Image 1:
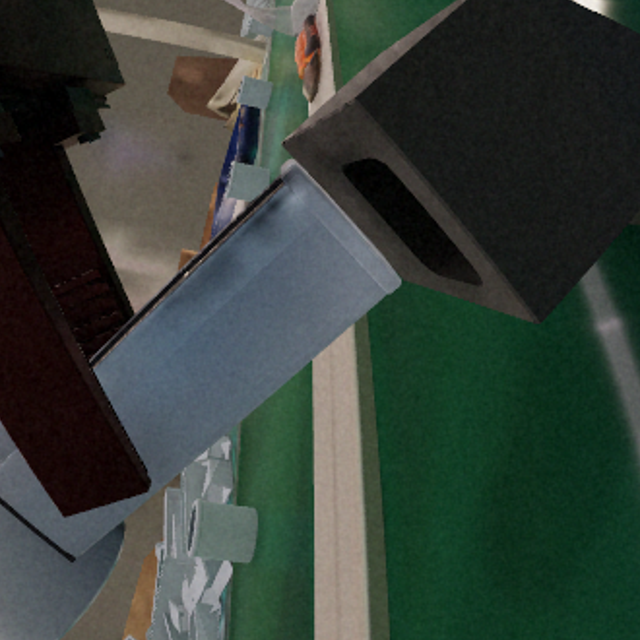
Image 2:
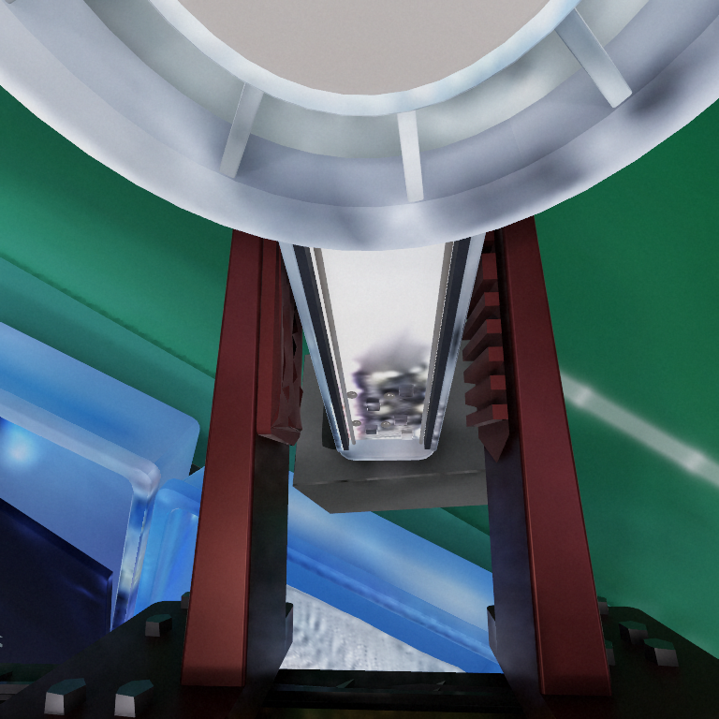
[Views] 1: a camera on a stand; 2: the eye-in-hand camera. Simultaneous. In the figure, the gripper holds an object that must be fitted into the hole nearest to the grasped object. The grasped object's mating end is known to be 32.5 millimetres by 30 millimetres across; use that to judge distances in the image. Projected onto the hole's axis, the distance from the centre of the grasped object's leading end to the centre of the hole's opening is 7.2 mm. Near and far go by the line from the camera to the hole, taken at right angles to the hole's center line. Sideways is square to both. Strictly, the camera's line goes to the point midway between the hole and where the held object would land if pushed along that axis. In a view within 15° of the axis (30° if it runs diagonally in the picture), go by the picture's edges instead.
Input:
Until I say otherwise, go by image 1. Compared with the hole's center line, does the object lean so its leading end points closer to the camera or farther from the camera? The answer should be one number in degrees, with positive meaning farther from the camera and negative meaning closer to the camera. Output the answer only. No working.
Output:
-12

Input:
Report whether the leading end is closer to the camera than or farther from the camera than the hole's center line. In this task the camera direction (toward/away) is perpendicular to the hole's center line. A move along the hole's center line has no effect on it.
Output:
Farther

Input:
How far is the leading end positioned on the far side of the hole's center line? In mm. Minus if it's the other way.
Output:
6.7
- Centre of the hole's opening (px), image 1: x=408, y=222
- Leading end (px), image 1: x=345, y=215
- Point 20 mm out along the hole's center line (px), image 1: x=339, y=291
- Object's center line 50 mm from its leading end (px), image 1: x=180, y=367
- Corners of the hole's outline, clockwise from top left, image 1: x=336, y=166, x=379, y=155, x=491, y=289, x=430, y=273
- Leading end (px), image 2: x=385, y=412
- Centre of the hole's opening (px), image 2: x=365, y=401
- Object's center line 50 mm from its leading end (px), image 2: x=383, y=311
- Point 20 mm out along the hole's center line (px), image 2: x=348, y=373
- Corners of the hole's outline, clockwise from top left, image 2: x=325, y=367, x=406, y=355, x=411, y=442, x=320, y=451
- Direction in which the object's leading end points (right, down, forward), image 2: [0.06, 0.55, 0.83]
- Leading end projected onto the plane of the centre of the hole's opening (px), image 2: x=390, y=421
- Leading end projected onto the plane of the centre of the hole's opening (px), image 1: x=369, y=192
